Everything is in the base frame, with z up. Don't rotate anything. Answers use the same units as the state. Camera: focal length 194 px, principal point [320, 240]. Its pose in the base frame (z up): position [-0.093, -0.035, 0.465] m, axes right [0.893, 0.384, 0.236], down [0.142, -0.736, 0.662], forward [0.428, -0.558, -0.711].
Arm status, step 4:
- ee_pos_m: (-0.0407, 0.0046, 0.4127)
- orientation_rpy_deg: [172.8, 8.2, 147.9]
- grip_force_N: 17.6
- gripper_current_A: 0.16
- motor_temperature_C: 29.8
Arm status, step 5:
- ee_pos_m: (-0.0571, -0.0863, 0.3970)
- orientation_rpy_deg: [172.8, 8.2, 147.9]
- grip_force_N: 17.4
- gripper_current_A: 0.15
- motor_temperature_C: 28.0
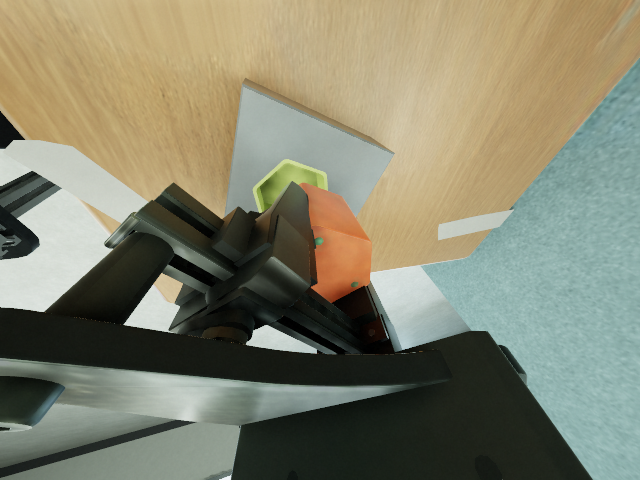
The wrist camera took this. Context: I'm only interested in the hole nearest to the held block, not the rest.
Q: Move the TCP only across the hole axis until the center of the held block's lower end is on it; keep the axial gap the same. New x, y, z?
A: (-0.0615, -0.0879, 0.3970)

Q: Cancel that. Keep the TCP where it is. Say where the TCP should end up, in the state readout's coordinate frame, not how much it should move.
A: (-0.0571, -0.0863, 0.3970)

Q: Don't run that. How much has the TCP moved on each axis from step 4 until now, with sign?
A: (-0.0164, -0.0909, -0.0157)
